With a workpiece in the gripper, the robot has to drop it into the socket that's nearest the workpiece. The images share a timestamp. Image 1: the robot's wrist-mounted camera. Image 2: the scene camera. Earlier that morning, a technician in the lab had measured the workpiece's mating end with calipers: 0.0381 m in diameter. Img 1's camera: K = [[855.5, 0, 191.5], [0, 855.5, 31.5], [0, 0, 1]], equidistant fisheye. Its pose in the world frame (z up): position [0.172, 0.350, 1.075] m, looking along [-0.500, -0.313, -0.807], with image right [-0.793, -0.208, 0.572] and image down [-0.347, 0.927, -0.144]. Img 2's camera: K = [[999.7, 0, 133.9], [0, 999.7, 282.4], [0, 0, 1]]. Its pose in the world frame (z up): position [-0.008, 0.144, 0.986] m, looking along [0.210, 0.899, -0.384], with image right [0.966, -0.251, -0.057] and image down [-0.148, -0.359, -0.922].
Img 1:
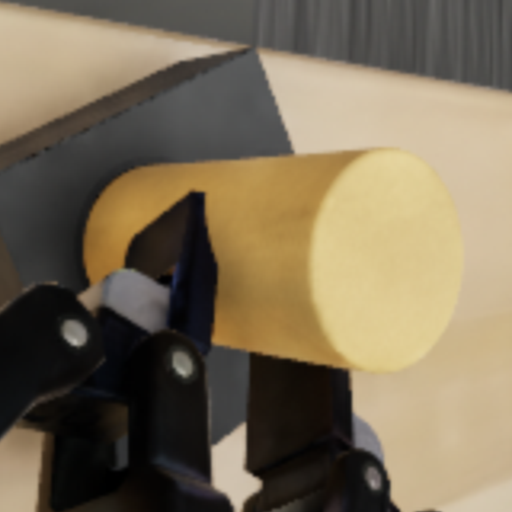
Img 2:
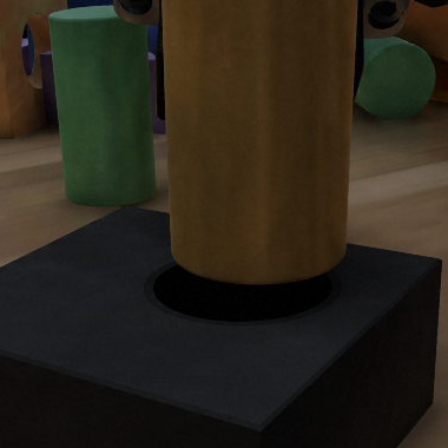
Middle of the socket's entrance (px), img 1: (154, 244)
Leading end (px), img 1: (154, 246)
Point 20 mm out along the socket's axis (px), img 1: (202, 249)
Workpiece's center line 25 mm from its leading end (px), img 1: (218, 252)
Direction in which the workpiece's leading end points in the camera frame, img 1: [-0.57, 0.16, 0.80]
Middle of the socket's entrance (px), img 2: (241, 284)
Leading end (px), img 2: (257, 252)
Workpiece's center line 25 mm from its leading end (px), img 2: (257, 141)
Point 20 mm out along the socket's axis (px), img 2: (240, 197)
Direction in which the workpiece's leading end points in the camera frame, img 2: [0.05, 0.92, 0.40]
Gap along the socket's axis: 6.6 mm
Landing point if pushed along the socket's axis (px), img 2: (258, 280)
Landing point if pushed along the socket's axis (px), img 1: (139, 244)

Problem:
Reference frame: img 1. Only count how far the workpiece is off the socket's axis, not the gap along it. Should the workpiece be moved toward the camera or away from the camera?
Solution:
away from the camera

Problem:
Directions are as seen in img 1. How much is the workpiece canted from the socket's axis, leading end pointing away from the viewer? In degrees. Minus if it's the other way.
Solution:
0
